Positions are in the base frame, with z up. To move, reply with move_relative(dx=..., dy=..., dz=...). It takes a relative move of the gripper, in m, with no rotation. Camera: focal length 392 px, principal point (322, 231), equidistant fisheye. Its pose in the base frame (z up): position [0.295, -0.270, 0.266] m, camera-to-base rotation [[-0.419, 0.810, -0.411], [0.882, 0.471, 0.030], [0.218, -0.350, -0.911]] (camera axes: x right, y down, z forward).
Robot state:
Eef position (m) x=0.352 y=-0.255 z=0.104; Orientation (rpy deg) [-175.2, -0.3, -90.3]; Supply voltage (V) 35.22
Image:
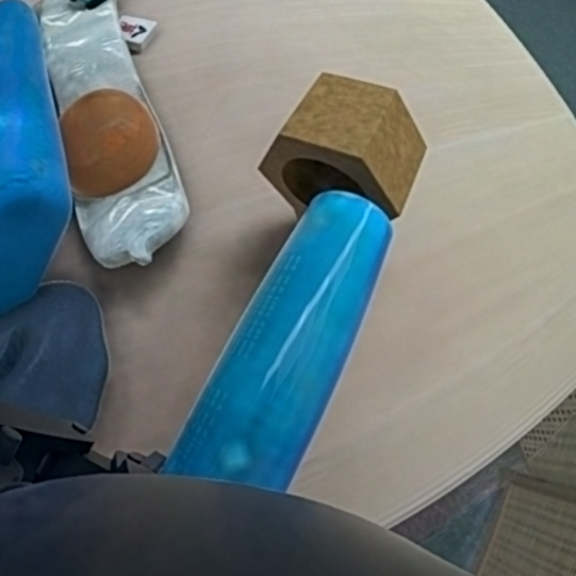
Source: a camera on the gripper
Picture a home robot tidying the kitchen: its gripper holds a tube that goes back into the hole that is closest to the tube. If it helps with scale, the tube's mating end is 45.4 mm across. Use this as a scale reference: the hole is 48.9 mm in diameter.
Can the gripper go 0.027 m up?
move_relative(dx=0.000, dy=0.000, dz=0.027)
